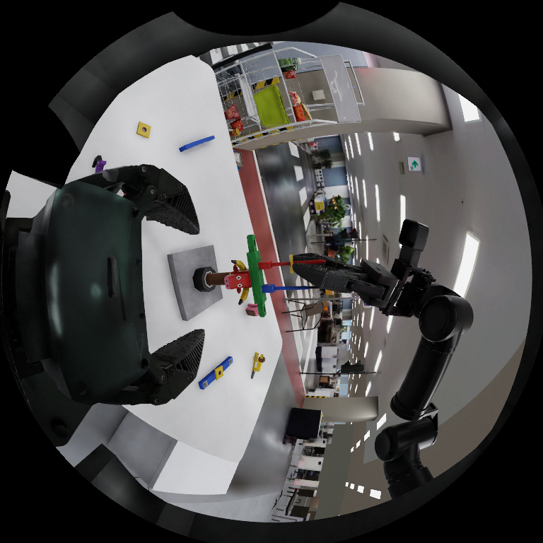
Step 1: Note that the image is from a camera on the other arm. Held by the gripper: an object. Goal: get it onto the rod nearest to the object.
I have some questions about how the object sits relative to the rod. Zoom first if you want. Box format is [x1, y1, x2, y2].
[230, 210, 330, 310]
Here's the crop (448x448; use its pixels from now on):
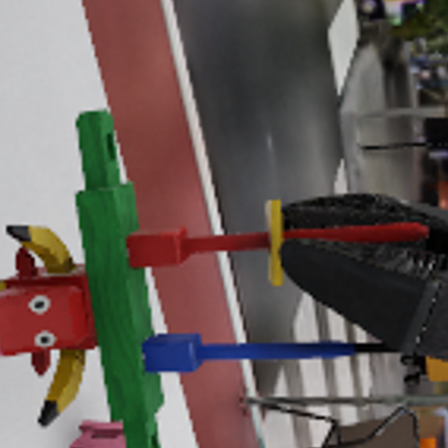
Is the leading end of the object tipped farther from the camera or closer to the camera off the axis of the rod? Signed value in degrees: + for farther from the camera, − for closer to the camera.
-17.5
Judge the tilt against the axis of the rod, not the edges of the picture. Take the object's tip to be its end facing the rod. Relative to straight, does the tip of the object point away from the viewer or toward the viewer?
toward
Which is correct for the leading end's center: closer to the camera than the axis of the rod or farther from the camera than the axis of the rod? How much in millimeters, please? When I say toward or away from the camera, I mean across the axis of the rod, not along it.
Hard to tell from this view: probably between 6.0 mm closer and 8.0 mm farther. I'd look again from closer, or from another side.
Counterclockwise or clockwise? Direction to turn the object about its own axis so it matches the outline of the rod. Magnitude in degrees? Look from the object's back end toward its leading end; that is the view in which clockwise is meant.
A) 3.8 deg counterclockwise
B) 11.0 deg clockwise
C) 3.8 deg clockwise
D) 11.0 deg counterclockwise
D
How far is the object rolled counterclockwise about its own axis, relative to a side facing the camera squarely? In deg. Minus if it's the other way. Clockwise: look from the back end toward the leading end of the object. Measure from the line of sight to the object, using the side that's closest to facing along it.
1.3
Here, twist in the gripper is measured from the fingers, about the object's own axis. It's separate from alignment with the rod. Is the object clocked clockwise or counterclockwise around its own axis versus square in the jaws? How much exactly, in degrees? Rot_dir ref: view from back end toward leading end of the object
18.7 deg clockwise
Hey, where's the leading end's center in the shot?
(269, 242)
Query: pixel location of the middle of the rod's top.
(184, 246)
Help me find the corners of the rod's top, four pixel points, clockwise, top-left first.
(176, 233), (187, 225), (191, 258), (180, 267)
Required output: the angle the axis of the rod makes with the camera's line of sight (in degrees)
69.8
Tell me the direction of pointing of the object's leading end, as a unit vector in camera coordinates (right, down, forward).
[-1.00, 0.03, 0.04]
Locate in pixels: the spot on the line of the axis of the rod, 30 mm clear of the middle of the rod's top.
(265, 241)
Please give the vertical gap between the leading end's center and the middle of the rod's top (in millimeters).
32.0
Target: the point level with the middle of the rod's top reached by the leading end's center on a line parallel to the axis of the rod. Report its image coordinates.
(182, 247)
